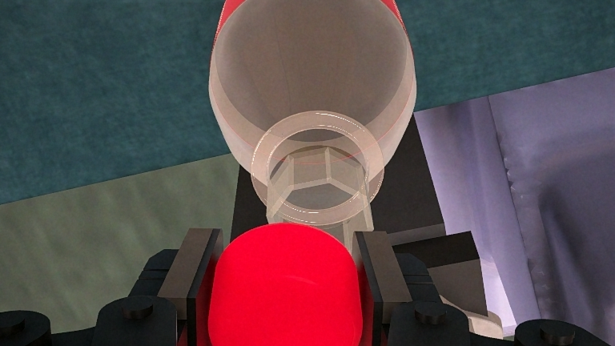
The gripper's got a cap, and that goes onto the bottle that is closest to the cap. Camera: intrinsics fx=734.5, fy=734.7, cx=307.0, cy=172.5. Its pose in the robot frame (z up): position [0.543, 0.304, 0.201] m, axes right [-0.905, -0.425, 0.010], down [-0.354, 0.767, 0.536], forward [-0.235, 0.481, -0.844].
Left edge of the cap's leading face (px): (215, 276)
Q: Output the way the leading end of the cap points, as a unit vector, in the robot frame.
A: [0.01, -0.01, -1.00]
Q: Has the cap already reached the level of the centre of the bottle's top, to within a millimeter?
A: No
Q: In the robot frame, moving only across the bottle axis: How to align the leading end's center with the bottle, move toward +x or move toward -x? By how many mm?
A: -x, 5.5 mm
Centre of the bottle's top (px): (320, 222)
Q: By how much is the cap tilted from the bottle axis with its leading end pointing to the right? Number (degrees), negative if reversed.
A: 0
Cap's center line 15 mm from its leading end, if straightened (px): (285, 327)
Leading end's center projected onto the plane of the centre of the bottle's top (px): (287, 233)
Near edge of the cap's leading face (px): (284, 219)
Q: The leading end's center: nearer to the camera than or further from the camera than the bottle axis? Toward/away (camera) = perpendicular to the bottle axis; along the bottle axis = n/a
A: Further
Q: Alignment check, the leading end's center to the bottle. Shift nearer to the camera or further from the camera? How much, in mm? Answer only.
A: Nearer, 2.8 mm
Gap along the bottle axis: 14.6 mm
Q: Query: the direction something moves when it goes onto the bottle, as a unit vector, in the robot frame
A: [0.00, 0.00, -1.00]
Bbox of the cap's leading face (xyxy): [215, 219, 356, 326]
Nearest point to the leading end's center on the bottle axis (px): (322, 264)
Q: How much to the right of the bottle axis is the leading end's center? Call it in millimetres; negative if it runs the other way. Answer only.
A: -7.4
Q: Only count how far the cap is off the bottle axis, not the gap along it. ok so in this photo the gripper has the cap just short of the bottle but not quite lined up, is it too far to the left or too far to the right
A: too far to the left
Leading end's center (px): (286, 275)
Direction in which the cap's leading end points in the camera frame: [-0.01, -0.55, 0.84]
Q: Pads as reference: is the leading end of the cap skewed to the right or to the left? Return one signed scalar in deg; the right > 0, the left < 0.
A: -1
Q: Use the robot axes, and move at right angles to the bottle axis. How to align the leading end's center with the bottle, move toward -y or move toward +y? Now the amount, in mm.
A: -y, 5.7 mm
